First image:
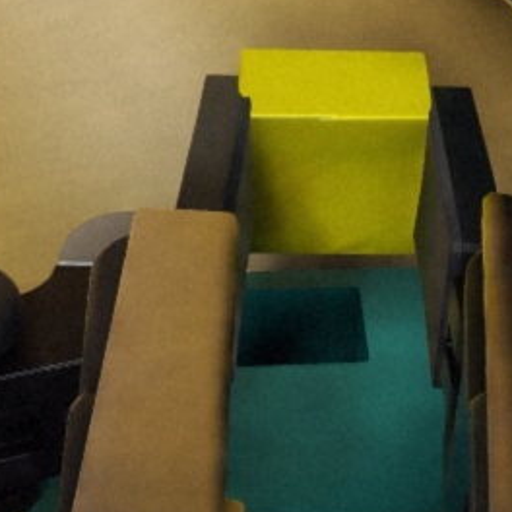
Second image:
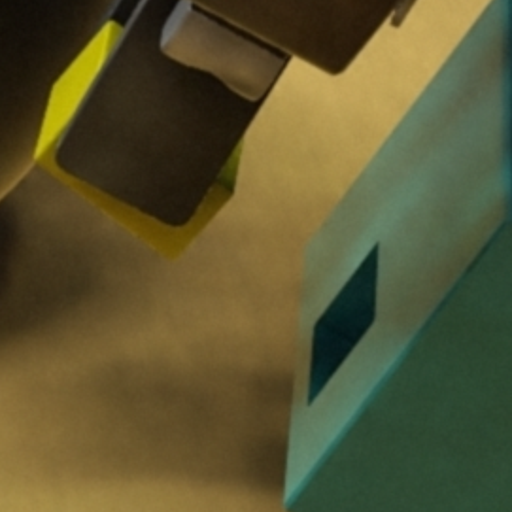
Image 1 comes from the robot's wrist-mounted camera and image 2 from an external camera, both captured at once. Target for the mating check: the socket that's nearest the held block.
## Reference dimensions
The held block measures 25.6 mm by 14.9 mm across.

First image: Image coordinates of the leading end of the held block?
[327, 219]

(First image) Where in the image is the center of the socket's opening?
[280, 325]

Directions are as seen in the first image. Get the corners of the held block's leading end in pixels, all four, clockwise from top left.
[243, 184], [408, 186], [416, 256], [239, 255]

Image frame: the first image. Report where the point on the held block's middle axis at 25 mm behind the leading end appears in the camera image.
[334, 87]

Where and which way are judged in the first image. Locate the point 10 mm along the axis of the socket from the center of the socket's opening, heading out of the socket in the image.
[281, 282]

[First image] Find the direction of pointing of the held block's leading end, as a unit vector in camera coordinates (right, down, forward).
[-0.05, 0.72, 0.69]

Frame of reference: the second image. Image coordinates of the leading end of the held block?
[211, 190]

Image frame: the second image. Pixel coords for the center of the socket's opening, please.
[343, 323]

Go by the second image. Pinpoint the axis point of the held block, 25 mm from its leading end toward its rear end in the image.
[77, 92]

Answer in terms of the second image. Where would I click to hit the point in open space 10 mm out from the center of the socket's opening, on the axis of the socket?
[288, 288]

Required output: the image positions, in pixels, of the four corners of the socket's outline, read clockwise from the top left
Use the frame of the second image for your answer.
[379, 239], [374, 320], [307, 409], [313, 325]

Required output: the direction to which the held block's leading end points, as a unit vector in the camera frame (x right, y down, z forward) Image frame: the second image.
[0.78, 0.57, 0.26]

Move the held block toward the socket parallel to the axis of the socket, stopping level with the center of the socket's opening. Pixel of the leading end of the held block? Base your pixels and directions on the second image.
[359, 284]

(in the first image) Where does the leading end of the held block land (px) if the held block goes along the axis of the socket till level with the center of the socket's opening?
[322, 341]

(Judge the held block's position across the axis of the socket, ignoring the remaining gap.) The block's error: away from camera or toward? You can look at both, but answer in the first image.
Toward the camera.

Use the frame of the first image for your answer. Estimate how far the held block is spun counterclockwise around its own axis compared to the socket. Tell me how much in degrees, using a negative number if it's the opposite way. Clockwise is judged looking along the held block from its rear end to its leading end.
-3

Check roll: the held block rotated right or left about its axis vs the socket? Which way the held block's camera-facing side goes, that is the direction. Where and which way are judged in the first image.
Left

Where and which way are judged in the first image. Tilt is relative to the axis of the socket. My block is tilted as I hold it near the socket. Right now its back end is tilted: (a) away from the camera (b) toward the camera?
b

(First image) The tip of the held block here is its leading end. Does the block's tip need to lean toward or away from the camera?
It needs to lean toward the camera.

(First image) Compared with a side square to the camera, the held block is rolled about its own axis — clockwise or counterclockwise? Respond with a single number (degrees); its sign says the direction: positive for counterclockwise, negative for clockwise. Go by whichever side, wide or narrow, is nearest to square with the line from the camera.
3

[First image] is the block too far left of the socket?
no

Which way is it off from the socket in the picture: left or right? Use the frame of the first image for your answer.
Right

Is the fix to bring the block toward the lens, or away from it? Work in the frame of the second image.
Toward the lens, 5 mm.
